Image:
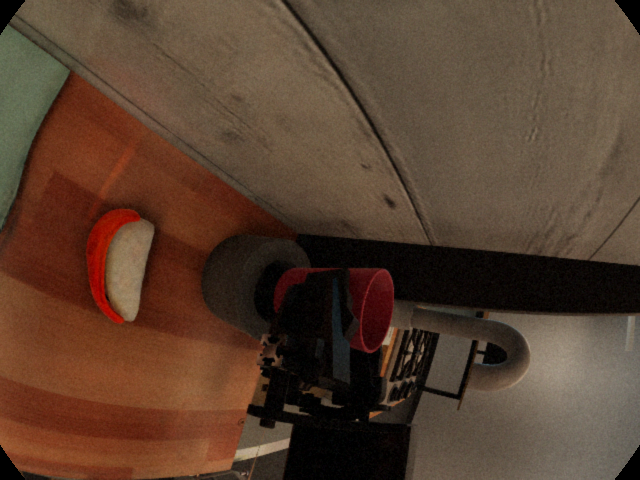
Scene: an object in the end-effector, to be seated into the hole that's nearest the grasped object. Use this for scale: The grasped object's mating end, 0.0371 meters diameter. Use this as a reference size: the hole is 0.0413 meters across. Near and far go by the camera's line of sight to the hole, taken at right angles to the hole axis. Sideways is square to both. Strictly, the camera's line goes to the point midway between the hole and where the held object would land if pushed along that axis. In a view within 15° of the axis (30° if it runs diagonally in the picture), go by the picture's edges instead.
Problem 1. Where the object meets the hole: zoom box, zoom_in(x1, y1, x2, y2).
zoom_in(190, 160, 390, 360)
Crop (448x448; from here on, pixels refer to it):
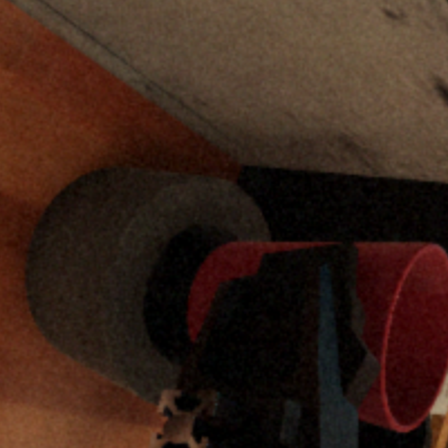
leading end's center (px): (230, 304)
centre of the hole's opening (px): (201, 295)
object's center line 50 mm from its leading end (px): (405, 335)
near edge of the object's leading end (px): (187, 291)
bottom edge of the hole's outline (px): (180, 365)
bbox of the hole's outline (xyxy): [143, 222, 249, 365]
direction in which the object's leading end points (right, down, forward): [-0.82, -0.02, 0.58]
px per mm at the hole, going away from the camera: 2.5
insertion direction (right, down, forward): [-0.79, -0.08, 0.61]
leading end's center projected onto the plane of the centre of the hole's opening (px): (196, 294)
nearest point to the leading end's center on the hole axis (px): (234, 305)
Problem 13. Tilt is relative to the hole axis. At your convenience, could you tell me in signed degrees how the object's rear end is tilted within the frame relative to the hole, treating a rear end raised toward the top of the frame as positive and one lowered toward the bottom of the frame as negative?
+4°
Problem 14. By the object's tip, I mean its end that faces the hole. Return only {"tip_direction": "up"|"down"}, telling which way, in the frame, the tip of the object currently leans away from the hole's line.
{"tip_direction": "down"}
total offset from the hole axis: 1.9 mm
